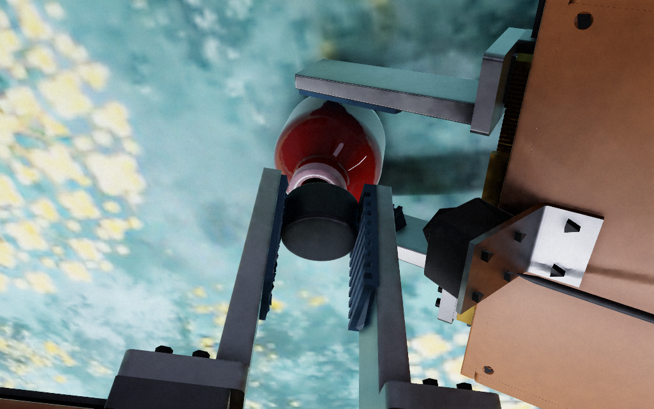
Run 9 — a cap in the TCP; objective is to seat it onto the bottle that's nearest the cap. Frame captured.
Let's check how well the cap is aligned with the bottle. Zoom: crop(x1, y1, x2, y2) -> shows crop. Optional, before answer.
crop(230, 130, 380, 280)
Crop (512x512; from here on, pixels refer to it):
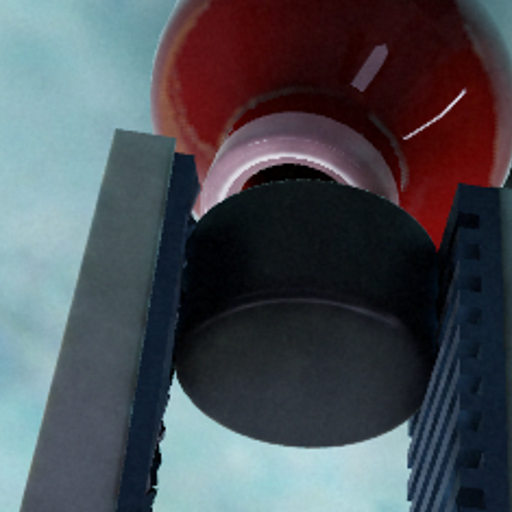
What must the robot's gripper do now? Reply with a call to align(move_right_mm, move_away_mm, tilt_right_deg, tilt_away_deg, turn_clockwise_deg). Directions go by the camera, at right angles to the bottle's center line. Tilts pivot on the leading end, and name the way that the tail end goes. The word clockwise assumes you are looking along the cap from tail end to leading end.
align(-2.9, 5.8, -10, -14, 0)
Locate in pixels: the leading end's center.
(311, 267)
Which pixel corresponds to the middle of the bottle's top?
(295, 224)
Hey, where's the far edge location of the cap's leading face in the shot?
(280, 343)
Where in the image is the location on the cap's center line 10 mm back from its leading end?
(305, 345)
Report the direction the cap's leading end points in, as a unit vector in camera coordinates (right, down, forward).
[0.05, -0.75, 0.66]
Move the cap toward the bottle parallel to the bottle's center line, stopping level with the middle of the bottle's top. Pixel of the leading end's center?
(335, 190)
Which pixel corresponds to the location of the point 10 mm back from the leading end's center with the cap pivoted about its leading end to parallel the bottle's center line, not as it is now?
(294, 323)
